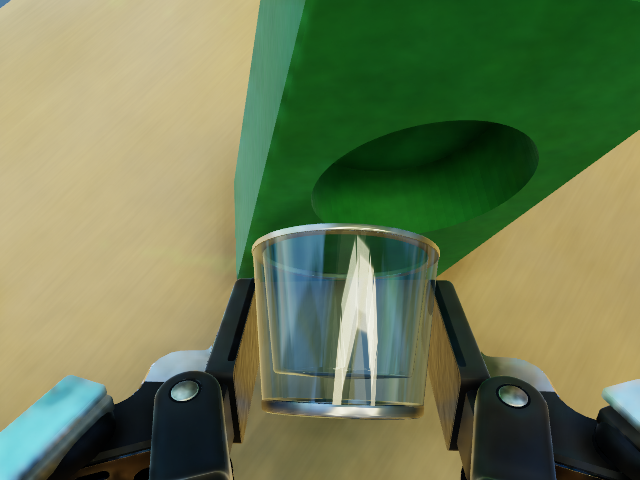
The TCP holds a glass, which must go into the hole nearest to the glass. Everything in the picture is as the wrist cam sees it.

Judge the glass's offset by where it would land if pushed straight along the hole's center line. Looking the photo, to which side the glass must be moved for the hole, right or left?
Right
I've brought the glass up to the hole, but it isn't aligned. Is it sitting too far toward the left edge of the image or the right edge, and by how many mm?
The left edge, 21.6 mm
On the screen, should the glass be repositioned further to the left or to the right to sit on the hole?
It should be repositioned further to the right.
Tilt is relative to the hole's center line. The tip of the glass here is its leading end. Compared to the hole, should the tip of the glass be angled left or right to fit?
Left.
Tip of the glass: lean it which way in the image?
Left
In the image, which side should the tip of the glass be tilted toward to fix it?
Left
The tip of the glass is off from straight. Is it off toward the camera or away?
toward
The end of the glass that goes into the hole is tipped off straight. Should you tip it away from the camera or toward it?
away
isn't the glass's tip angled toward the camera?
yes
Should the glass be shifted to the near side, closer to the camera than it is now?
Yes
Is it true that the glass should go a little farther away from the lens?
No
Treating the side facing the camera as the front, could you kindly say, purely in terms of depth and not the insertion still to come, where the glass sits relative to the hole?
Behind it
